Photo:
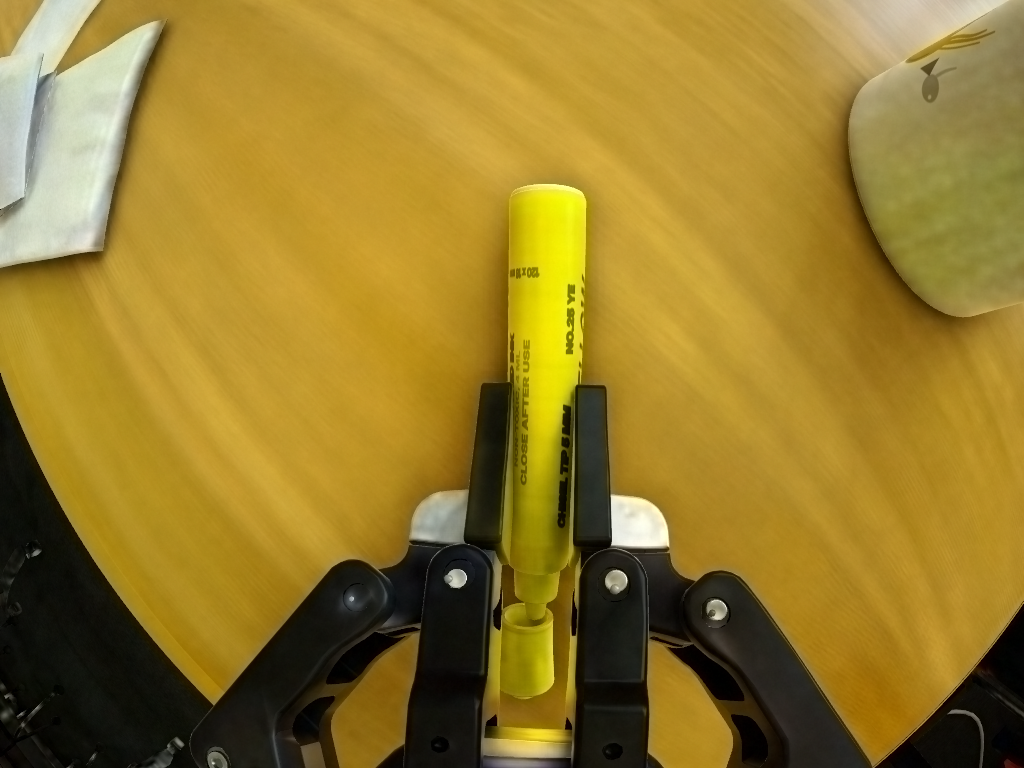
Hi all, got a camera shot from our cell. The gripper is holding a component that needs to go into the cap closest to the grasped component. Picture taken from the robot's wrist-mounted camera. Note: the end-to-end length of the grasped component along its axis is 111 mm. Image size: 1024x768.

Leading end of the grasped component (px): (534, 620)
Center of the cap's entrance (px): (526, 615)
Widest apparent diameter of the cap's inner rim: 43 px
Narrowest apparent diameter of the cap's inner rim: 22 px
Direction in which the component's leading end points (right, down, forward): [-0.02, 0.99, 0.11]
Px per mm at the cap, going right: 3.5
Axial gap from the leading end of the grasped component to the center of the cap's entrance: 1.7 mm
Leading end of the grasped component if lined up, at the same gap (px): (526, 610)
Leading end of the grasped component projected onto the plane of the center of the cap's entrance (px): (534, 625)
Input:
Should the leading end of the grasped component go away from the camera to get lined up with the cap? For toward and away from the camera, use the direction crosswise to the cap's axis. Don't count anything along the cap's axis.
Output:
Yes
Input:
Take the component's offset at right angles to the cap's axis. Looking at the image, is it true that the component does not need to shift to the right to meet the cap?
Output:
Yes
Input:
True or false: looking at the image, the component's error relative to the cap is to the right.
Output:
True
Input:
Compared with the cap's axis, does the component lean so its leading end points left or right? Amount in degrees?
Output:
0°
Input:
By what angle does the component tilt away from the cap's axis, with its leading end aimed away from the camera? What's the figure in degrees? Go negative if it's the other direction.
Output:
3
